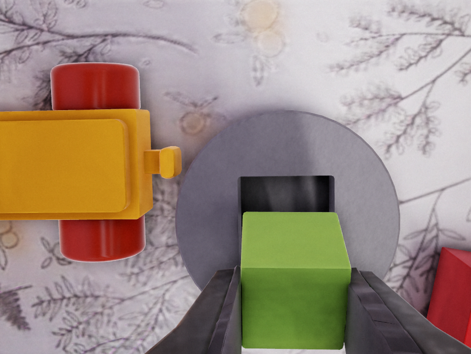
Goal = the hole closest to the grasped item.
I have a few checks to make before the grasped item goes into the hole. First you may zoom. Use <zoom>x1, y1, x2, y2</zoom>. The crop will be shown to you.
<zoom>150, 104, 400, 354</zoom>
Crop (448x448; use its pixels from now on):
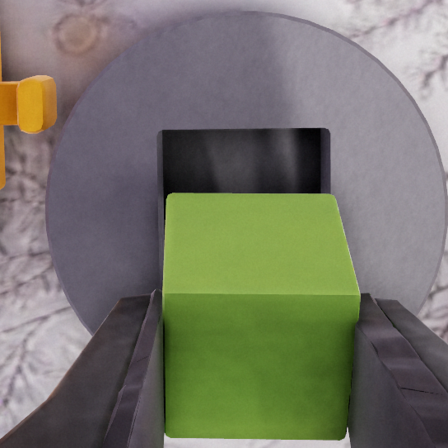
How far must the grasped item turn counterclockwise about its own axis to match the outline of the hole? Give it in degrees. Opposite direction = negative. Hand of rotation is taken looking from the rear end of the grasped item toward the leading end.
1
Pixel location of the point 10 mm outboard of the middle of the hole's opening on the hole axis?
[245, 227]
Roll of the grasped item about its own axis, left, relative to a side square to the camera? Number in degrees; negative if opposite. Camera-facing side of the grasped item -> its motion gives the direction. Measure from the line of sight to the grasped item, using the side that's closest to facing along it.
-6
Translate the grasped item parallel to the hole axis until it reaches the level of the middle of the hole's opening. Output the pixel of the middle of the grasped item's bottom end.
[247, 252]
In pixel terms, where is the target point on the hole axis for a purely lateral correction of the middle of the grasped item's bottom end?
[244, 221]
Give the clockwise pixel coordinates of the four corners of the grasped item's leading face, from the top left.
[166, 190], [335, 191], [324, 326], [167, 324]
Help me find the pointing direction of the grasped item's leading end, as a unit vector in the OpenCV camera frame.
[0.03, -0.46, 0.89]
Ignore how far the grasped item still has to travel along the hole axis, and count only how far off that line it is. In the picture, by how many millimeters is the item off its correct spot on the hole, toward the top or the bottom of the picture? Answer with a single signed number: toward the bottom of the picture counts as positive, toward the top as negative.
+6.1 mm
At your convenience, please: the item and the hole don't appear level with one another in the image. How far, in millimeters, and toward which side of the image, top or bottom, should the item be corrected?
Toward the top, 6.1 mm
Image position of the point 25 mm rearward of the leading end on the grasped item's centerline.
[258, 371]
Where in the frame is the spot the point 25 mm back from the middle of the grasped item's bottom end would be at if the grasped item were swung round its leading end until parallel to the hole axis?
[253, 307]
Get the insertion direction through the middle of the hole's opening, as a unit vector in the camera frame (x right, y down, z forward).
[0.07, -0.11, 0.99]
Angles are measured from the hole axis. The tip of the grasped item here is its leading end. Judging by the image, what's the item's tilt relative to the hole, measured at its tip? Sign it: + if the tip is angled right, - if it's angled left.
-2°
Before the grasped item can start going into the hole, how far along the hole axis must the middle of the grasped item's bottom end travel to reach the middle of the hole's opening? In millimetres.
Hard to tell from nearly end-on: probably 0 to 14 mm. A side view would help.
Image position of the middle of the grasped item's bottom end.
[248, 260]
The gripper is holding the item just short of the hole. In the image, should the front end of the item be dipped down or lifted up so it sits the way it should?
down
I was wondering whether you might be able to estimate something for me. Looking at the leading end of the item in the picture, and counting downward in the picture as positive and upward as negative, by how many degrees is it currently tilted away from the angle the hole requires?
-21°
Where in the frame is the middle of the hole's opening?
[243, 214]
